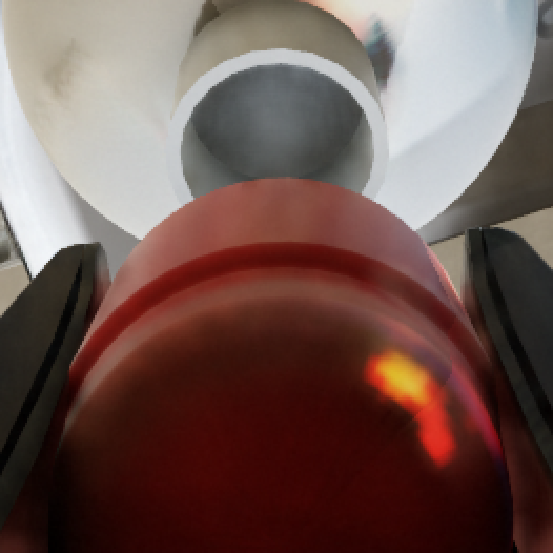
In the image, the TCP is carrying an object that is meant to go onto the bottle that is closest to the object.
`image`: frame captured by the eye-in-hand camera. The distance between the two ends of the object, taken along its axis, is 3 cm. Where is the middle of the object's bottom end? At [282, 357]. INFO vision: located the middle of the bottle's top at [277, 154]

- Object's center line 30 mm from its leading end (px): [282, 546]
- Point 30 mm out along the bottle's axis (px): [282, 317]
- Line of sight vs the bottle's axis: 25°
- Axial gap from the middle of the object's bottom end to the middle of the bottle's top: 32.7 mm
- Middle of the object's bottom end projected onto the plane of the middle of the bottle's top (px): [277, 170]
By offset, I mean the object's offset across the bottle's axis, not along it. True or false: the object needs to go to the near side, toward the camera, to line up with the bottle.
True
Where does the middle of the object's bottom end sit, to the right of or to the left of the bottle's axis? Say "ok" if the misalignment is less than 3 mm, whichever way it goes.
ok
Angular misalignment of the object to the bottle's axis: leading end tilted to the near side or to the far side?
Far side
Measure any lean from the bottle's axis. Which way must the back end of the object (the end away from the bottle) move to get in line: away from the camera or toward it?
Away from the camera
